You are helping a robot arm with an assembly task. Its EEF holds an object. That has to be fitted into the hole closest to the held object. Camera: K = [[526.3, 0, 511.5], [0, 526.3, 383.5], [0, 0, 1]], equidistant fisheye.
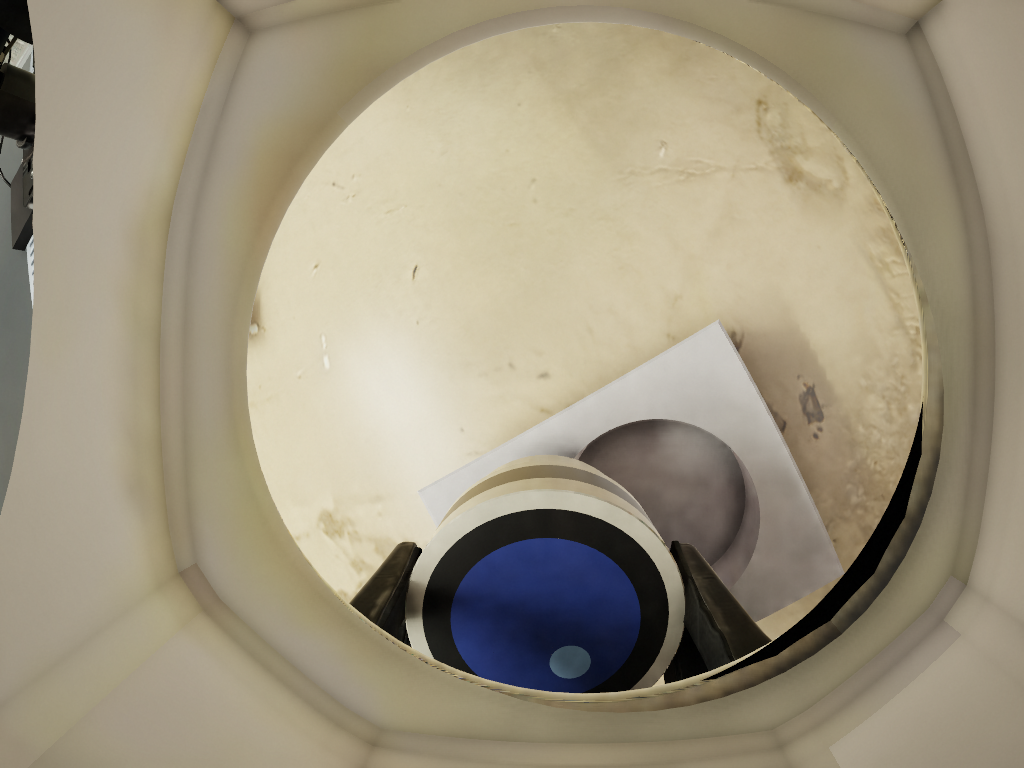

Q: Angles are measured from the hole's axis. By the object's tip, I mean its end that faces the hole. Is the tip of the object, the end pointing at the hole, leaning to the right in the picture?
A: No
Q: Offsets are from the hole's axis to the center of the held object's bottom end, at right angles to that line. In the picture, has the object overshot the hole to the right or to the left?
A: It has overshot to the left.
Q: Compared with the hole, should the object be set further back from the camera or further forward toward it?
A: Further forward
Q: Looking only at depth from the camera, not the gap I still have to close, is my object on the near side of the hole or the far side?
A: It's on the far side.
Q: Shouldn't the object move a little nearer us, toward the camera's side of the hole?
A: Yes
